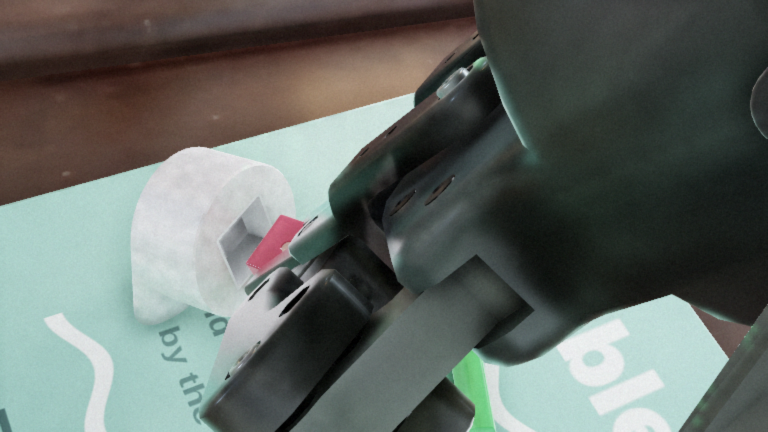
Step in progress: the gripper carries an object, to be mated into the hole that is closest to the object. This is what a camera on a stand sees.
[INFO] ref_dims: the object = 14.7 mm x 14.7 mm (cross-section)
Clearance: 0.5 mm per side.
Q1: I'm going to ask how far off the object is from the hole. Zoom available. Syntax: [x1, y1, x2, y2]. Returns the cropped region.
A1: [190, 170, 360, 340]
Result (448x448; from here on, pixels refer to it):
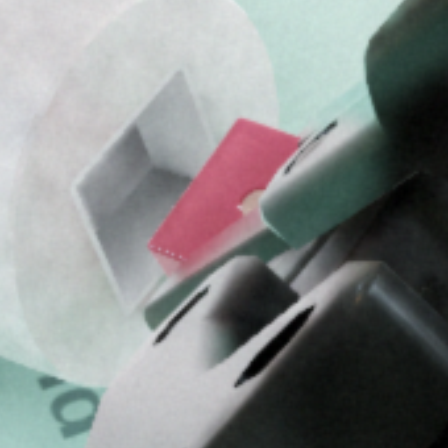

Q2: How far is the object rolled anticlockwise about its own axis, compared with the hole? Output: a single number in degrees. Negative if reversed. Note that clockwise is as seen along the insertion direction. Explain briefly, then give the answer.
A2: Across its leading end, its midline runs from (176, 292) to (268, 162)
Matched to the hole, that would run from (171, 283) to (273, 171)
So it's rolled about 10° anticlockwise
Answer: 10

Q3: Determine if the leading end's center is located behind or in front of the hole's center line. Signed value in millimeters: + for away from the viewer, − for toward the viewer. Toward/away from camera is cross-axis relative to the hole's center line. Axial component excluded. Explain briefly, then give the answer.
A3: Leading end at (223, 226), hole at (154, 188)
Gap along the axis ≈ 7.2 mm
Pushed straight in, it lands at (159, 205)
Its miss has a component of 10.5 px away from the viewer
Scale that way ≈ 6.58 px/mm
Offset = 10.5 / 6.58 = 1.6 mm
Answer: 1.6

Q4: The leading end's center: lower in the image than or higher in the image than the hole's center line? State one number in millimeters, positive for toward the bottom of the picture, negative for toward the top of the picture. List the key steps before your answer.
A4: Leading end at (223, 226), hole at (154, 188)
Gap along the axis ≈ 7.2 mm
Pushed straight in, it lands at (159, 205)
Its miss has a component of 15.0 px toward the bottom of the picture
Scale that way ≈ 11.21 px/mm
Offset = 15.0 / 11.21 = 1.3 mm
Answer: 1.3

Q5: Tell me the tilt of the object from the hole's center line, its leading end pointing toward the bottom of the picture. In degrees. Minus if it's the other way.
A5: -2

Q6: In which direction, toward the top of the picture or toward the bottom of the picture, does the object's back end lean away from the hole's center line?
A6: Down

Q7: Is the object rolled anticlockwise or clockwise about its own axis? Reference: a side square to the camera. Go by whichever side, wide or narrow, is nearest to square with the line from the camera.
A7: Clockwise

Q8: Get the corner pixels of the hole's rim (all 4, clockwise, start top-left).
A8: (181, 66), (227, 189), (128, 309), (75, 186)

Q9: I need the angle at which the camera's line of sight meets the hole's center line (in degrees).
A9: 54 degrees

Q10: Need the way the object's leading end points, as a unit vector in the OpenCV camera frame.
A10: [-0.81, -0.26, 0.52]

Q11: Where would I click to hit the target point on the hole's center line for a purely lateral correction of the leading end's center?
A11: (218, 208)
